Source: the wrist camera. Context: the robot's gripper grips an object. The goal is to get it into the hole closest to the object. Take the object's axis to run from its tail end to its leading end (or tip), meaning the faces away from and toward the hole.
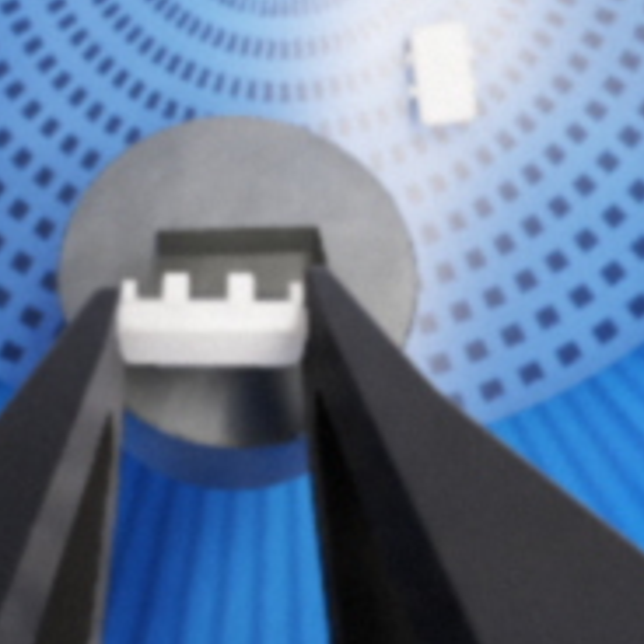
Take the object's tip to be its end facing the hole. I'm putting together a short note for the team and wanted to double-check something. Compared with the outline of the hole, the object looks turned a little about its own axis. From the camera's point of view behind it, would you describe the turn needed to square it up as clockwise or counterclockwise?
Counterclockwise
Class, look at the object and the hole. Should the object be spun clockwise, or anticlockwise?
anticlockwise
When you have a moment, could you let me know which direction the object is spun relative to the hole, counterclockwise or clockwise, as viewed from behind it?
Clockwise
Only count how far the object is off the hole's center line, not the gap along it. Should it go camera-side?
No.
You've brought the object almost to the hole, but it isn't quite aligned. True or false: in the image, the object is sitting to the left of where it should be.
True
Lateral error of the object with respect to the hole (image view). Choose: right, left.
Left
